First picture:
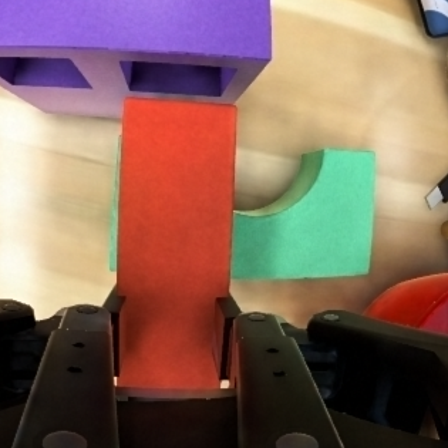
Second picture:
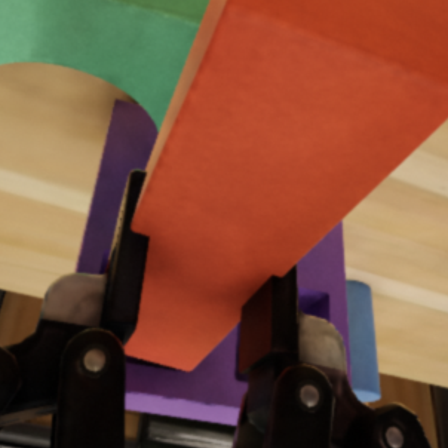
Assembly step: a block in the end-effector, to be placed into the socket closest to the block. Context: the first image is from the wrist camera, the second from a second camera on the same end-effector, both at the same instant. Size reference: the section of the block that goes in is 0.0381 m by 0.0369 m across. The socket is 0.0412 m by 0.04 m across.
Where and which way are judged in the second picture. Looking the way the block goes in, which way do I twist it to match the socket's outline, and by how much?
Counterclockwise, 6°
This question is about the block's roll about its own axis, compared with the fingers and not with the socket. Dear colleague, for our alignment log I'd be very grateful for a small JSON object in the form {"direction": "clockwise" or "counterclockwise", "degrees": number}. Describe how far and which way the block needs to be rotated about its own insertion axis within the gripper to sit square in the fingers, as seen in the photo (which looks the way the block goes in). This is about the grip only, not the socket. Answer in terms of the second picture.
{"direction": "counterclockwise", "degrees": 6}
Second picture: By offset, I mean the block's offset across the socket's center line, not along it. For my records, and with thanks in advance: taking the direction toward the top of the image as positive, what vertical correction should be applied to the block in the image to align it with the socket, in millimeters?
+3.1 mm
